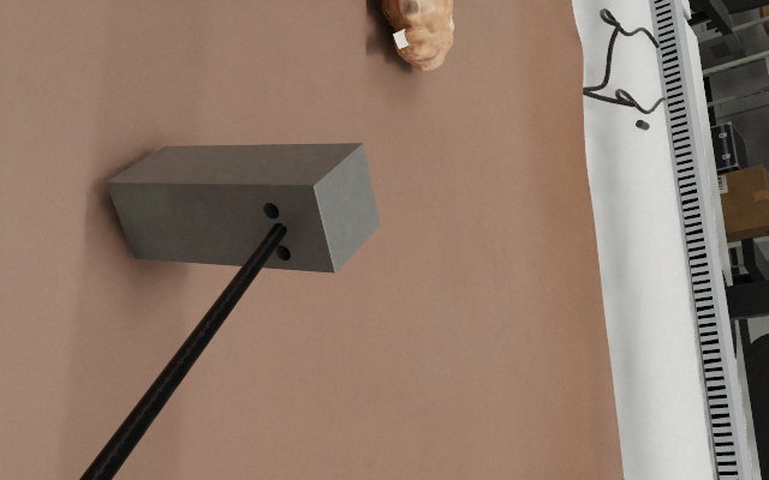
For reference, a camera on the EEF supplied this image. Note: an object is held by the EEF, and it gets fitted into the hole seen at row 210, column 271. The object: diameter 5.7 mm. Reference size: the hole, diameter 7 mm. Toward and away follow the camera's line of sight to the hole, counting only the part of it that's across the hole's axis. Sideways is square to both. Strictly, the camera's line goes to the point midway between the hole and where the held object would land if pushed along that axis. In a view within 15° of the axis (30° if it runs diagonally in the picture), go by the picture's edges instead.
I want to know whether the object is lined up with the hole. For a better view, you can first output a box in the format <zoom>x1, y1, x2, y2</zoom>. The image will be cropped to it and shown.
<zoom>220, 160, 350, 290</zoom>
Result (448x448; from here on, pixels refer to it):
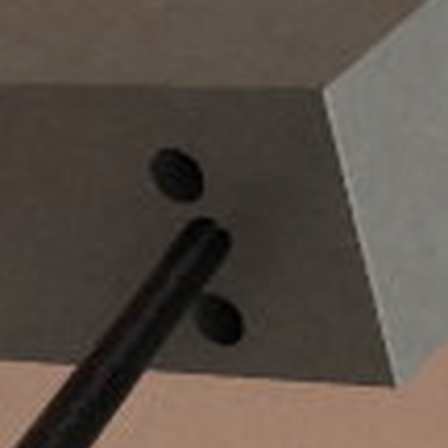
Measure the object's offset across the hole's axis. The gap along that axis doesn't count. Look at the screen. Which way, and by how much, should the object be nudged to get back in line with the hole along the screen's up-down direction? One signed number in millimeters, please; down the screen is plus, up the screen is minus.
-7.5 mm
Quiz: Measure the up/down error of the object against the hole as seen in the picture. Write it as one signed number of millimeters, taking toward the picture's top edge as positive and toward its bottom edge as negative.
-7.5 mm
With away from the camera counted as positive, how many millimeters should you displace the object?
1.4 mm
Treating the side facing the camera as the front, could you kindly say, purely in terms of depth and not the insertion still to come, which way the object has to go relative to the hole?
Toward the back
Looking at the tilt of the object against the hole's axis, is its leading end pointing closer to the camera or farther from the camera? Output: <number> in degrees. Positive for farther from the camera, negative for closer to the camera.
+16
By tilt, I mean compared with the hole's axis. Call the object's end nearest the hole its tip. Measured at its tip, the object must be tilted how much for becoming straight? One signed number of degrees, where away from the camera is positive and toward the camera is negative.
-16°
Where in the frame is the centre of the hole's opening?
(177, 175)
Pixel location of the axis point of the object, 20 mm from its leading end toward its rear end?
(151, 315)
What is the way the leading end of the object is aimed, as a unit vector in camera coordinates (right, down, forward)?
[0.16, -0.40, 0.90]
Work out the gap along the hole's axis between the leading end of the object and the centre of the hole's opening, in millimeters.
4.9
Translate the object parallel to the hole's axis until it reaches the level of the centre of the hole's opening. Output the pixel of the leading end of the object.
(229, 220)
